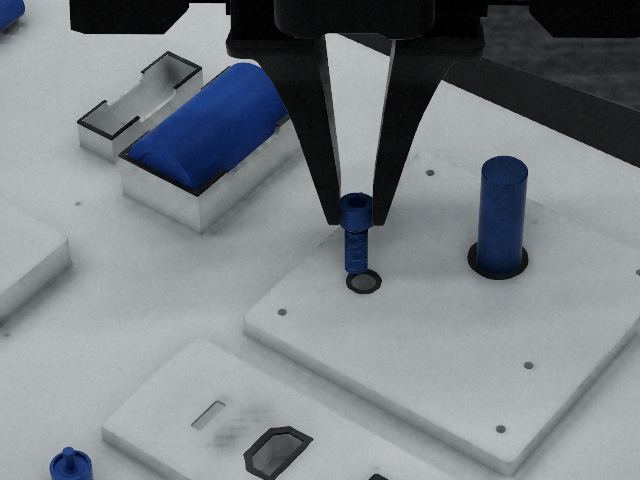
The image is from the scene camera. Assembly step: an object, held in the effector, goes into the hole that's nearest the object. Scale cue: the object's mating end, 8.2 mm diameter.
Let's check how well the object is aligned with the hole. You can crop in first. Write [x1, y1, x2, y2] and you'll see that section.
[290, 170, 420, 300]
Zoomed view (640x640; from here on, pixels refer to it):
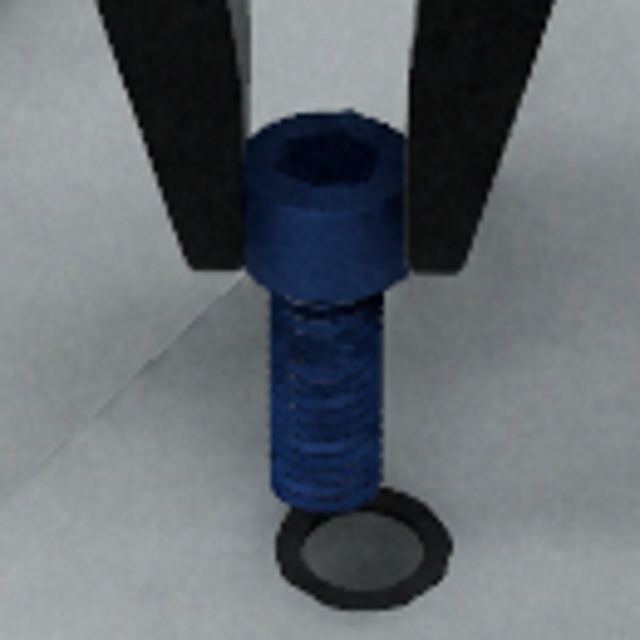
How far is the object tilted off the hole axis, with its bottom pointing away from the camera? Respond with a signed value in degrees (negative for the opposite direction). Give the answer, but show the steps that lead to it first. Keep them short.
Bottom at [325, 485]
20 mm back along its center line: [328, 258]
If it were straight, that would be at [325, 282]
The difference has a component of 27.0 px farther from the camera
At about 9.67 px/mm, that's 27.0 / 9.67 = 2.8 mm
Its top leans asin(2.8 / 20) = 8° that way, so its bottom points closer to the camera
So: -8
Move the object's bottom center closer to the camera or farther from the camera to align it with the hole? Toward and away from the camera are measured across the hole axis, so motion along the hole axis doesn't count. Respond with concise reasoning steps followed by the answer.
Bottom at [325, 485], hole at [363, 547]
Gap along the axis ≈ 1.2 mm
Pushed straight in, it lands at [325, 497]
Its miss has a component of 49.6 px farther from the camera
Scale that way ≈ 9.77 px/mm
Offset = 49.6 / 9.77 = 5.1 mm
So: closer
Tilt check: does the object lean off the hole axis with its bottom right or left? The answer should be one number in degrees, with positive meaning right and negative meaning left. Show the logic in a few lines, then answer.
Bottom at [325, 485]
20 mm back along its center line: [328, 258]
If it were straight, that would be at [325, 282]
The difference has a component of 3.5 px right
At about 14.15 px/mm, that's 3.5 / 14.15 = 0.2 mm
Its top leans asin(0.2 / 20) = 1° that way, so its bottom points left
So: -1
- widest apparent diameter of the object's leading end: 113 px
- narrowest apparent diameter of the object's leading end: 67 px
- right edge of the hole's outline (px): [425, 547]
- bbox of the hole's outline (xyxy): [302, 504, 424, 590]
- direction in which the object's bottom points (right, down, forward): [0.00, 0.81, 0.58]
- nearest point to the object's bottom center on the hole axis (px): [363, 535]
